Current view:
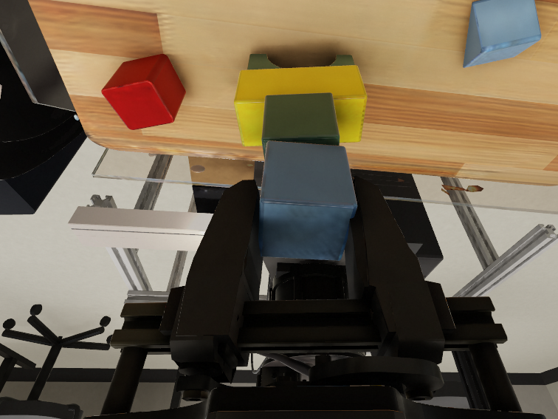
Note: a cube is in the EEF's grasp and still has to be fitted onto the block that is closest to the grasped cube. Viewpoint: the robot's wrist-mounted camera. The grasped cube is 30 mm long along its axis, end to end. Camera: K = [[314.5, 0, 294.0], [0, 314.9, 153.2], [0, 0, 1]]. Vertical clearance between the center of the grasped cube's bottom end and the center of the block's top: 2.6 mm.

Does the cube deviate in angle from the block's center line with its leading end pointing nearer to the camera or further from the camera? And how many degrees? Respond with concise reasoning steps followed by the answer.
If it were straight, the cube would be seen about 47° from end-on
It's seen about 42° from end-on
Its tail end leans 47 - 42 = 5° nearer to the camera, so its leading end points further from the camera
Answer: Further, 5 degrees

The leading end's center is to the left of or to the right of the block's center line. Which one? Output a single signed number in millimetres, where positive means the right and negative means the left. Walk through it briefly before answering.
Leading end at (302, 171), block at (301, 165)
Gap along the axis ≈ 2.6 mm
Pushed straight on, it lands at (302, 166)
Its miss has a component of 0.7 px to the right
Scale that way ≈ 2.52 px/mm
Offset = 0.7 / 2.52 = 0.3 mm
Answer: 0.3

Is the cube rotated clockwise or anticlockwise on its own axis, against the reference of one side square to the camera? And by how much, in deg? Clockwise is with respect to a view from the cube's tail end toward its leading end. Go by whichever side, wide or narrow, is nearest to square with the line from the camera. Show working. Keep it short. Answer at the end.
Across its leading end, its midline runs from (265, 168) to (339, 173)
Square to the camera, that would run from (265, 172) to (339, 170)
So it's rolled about 7° clockwise
Answer: Clockwise, 7 degrees

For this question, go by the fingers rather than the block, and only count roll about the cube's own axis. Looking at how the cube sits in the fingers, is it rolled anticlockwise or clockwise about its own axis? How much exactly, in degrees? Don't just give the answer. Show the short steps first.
Across its leading end, its midline runs from (265, 168) to (339, 173)
Square in the fingers, that would run from (265, 172) to (339, 170)
So it's rolled about 8° clockwise
Answer: Clockwise, 8 degrees

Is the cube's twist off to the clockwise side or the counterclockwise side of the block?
clockwise

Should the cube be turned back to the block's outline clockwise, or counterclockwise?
counterclockwise
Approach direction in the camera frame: [-0.02, -0.70, 0.72]
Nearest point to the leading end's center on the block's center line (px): (301, 170)
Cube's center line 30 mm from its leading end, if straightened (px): (305, 239)
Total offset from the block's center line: 0.5 mm
